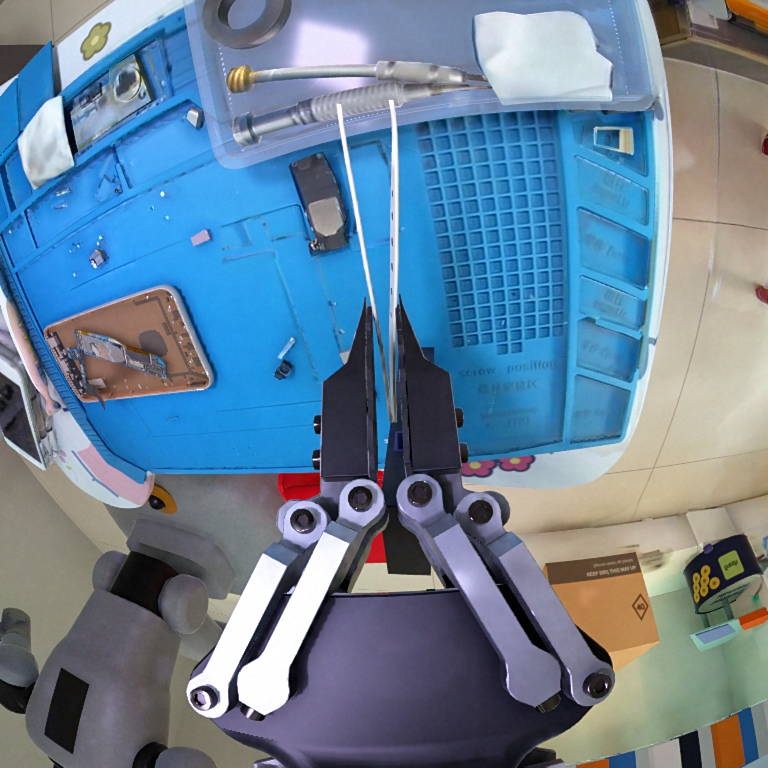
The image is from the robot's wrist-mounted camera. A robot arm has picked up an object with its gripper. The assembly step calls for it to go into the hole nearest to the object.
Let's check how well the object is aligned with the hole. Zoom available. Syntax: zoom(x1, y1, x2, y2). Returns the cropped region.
zoom(320, 330, 440, 450)
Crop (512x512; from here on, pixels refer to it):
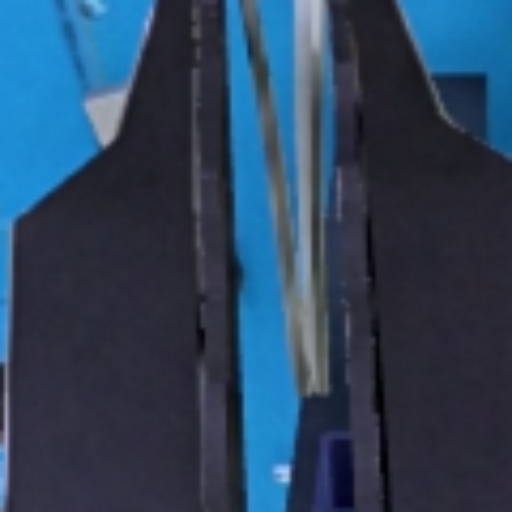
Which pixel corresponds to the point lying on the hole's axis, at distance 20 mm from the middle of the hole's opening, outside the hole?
(345, 304)
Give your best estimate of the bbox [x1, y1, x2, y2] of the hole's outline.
[320, 439, 387, 509]
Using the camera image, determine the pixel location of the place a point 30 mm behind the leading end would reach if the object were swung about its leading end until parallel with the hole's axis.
(286, 79)
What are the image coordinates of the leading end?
(308, 370)
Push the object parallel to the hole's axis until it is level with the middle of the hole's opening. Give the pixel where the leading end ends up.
(315, 465)
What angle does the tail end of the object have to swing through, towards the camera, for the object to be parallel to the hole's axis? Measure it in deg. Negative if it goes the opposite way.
1
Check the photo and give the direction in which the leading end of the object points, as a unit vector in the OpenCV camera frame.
[0.07, 0.83, 0.56]
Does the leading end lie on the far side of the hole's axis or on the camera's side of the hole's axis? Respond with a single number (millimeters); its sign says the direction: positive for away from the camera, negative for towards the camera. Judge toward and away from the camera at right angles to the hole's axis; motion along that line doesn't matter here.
1.5
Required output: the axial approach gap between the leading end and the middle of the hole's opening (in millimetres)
11.7 mm
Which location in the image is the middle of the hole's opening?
(354, 473)
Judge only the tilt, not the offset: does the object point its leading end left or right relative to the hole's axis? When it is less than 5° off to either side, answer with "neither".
neither
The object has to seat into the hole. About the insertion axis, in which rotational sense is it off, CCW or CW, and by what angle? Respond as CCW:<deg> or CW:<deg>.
CCW:12
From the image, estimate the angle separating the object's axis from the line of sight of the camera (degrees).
51°
